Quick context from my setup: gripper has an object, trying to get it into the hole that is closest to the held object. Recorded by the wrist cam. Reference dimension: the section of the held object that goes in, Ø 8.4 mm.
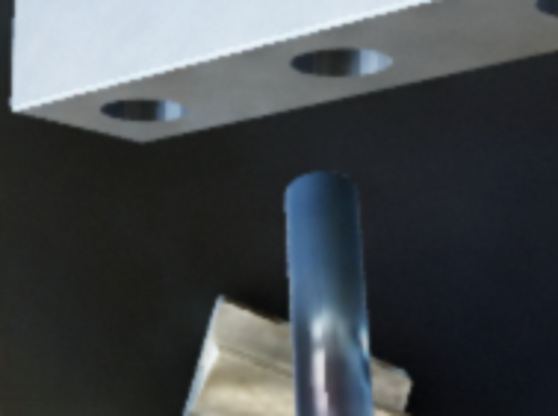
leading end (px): [321, 191]
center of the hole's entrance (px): [340, 62]
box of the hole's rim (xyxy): [290, 48, 392, 76]
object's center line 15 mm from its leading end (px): [327, 297]
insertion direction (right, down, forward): [0.04, -0.99, 0.12]
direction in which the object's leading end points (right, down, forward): [0.05, -0.85, 0.53]

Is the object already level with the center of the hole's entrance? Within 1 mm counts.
no
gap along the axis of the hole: 16.0 mm
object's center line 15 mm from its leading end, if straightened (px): [319, 317]
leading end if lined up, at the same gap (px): [339, 194]
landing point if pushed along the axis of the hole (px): [323, 59]

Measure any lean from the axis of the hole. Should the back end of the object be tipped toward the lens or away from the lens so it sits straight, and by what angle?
Away from the lens, 25°

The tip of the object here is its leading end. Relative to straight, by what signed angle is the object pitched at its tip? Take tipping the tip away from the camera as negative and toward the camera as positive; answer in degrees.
-25°

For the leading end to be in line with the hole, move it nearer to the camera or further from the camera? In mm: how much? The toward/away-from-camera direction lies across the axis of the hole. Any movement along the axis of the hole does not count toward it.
1.7 mm further

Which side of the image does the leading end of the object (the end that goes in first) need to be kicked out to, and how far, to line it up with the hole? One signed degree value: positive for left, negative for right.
-3°

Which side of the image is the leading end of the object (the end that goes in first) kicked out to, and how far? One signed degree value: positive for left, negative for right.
3°

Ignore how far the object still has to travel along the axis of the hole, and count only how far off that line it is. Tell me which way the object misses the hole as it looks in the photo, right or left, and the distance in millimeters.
Left, 2.1 millimeters

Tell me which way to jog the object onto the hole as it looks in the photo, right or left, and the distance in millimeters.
Right, 2.1 millimeters
